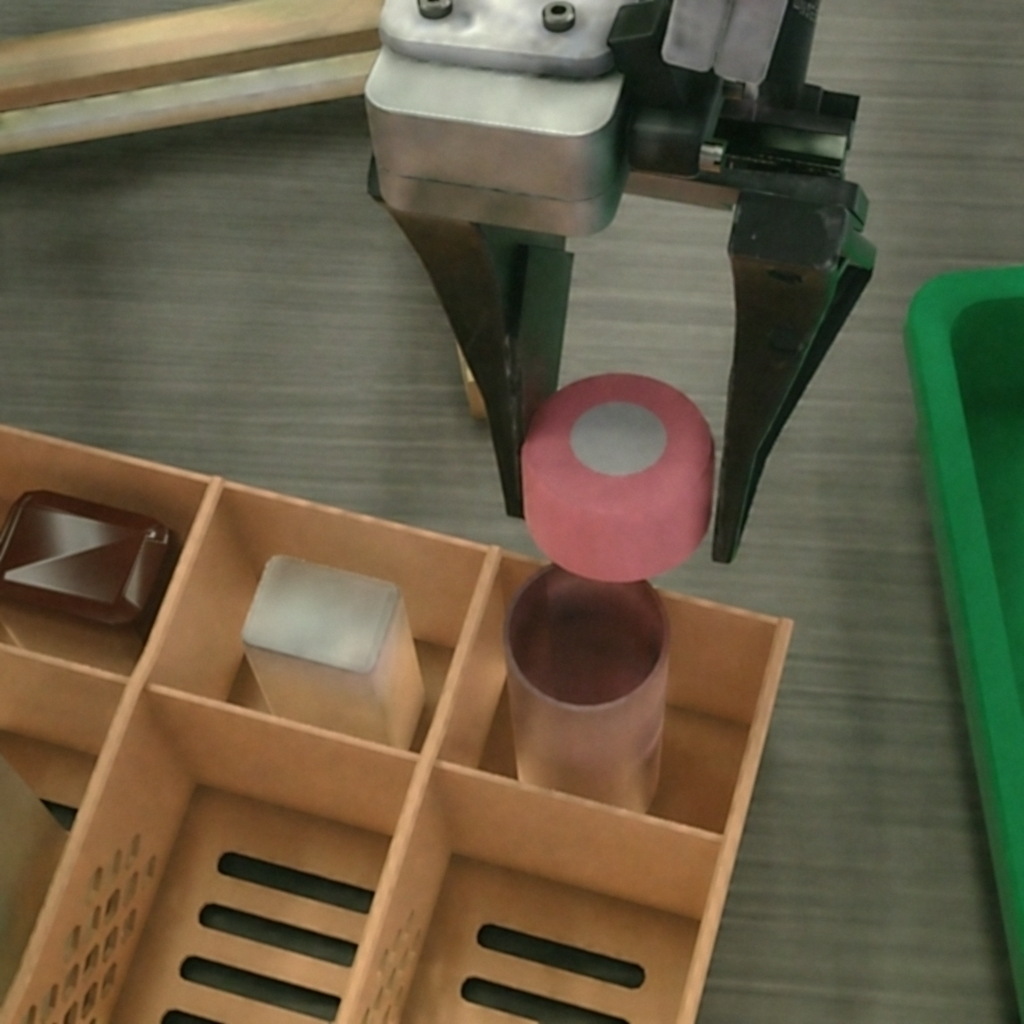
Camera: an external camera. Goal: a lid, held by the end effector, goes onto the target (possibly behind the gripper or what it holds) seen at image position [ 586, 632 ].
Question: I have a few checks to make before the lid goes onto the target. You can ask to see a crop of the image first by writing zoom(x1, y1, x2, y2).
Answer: zoom(330, 270, 840, 780)
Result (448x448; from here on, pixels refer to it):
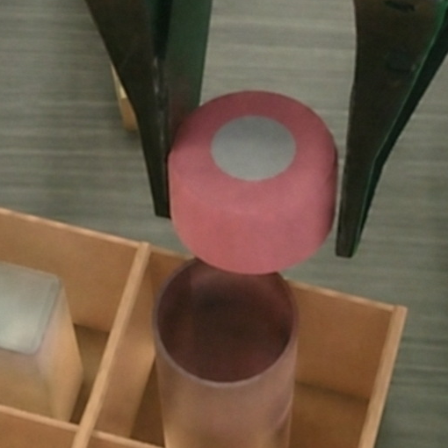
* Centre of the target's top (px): (225, 318)
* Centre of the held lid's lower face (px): (253, 207)
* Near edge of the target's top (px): (224, 388)
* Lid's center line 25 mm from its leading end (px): (253, 147)
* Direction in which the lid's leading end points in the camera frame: [0.04, 0.61, 0.79]
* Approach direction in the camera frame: [0.04, 0.42, 0.91]
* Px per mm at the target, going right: 3.6
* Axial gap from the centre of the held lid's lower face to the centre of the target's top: 31 mm
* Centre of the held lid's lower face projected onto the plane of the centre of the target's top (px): (252, 253)
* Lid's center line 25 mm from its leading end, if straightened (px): (253, 165)
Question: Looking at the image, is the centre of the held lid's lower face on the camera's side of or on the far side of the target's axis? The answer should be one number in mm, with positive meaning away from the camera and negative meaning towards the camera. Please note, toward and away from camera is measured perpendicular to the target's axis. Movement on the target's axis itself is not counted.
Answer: +20
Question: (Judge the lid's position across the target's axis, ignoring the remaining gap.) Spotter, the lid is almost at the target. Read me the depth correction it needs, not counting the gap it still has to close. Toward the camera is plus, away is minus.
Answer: +20 mm
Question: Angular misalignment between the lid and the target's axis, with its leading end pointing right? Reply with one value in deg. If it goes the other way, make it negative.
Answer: 0
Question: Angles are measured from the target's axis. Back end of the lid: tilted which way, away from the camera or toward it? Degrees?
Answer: Away from the camera, 13°
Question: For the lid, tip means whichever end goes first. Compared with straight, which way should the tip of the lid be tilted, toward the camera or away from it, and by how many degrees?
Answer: Away from the camera, 13°
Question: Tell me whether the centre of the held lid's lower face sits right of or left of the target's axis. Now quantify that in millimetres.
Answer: Right, 8 mm
